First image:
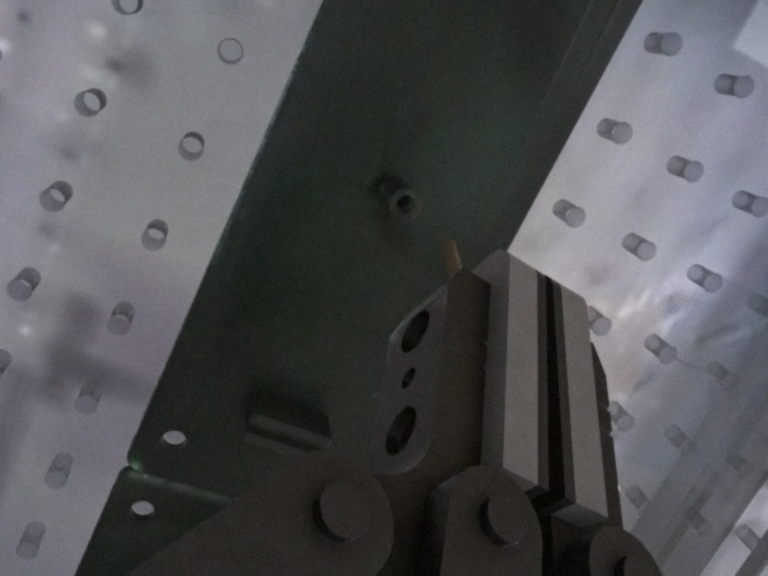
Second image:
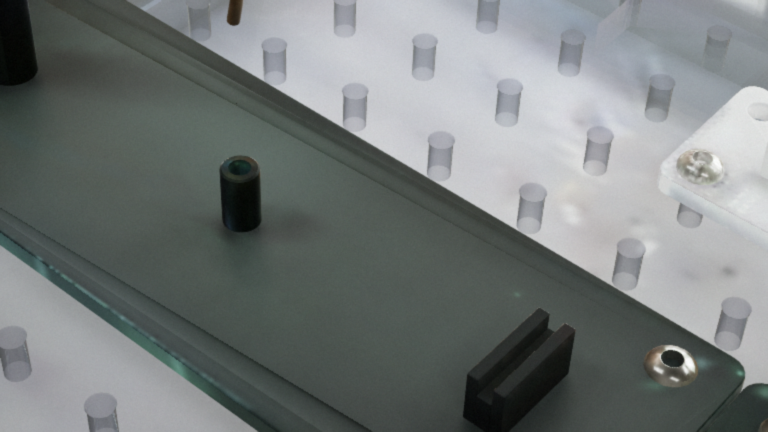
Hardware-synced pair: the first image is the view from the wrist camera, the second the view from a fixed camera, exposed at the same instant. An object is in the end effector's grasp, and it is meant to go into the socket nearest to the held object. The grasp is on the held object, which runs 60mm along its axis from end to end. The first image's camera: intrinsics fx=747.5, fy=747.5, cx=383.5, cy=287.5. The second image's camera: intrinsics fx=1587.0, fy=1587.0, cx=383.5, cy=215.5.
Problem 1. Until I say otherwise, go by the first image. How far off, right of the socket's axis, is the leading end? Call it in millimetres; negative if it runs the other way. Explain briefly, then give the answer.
Leading end at [448, 244], socket at [406, 204]
Gap along the axis ≈ 34.4 mm
Pushed straight in, it lands at [412, 202]
Its miss has a component of 6.5 px right
Scale that way ≈ 4.17 px/mm
Offset = 6.5 / 4.17 = 1.6 mm
Answer: 1.6
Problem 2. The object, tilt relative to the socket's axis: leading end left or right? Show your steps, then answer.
Leading end at [448, 244]
10 mm back along its center line: [455, 270]
If it were straight, that would be at [462, 260]
The difference has a component of 6.0 px left
At about 5.36 px/mm, that's 6.0 / 5.36 = 1.1 mm
Its rear end leans asin(1.1 / 10) = 6° that way, so its leading end points right
Answer: right
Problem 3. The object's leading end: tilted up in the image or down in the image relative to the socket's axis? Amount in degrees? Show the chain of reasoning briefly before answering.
Leading end at [448, 244]
10 mm back along its center line: [455, 270]
If it were straight, that would be at [462, 260]
The difference has a component of 10.0 px down in the image
At about 5.23 px/mm, that's 10.0 / 5.23 = 1.9 mm
Its rear end leans asin(1.9 / 10) = 11° that way, so its leading end points up in the image
Answer: up, 11°
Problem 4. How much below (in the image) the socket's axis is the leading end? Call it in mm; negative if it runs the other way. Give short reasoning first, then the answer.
Leading end at [448, 244], socket at [406, 204]
Gap along the axis ≈ 34.4 mm
Pushed straight in, it lands at [412, 202]
Its miss has a component of 2.3 px up in the image
Scale that way ≈ 4.15 px/mm
Offset = 2.3 / 4.15 = 0.6 mm
Answer: -0.6
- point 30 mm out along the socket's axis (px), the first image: [435, 240]
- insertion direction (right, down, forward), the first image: [-0.17, -0.34, 0.92]
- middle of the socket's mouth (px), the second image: [239, 167]
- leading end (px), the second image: [233, 21]
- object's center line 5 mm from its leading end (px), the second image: [236, 2]
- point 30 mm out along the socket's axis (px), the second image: [234, 46]
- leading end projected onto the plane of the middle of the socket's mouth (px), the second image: [239, 161]
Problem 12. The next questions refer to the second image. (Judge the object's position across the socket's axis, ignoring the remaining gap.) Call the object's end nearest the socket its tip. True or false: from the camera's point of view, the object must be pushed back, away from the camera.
False
